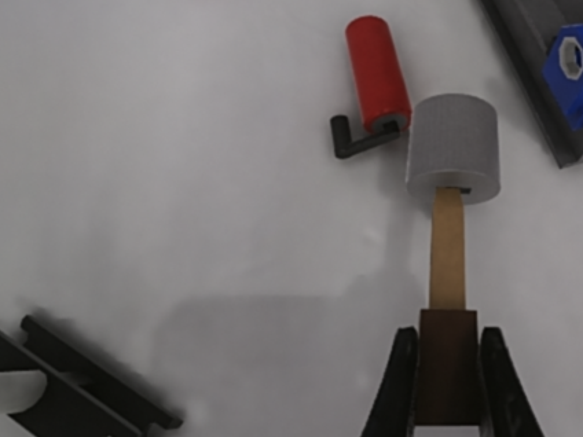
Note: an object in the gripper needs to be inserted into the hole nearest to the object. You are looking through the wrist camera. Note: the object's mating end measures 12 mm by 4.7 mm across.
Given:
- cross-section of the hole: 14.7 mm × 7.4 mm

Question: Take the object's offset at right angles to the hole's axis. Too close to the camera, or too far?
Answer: Too close.
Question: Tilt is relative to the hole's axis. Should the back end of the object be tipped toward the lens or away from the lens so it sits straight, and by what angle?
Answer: Away from the lens, 6.5°
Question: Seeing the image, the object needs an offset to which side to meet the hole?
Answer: The right
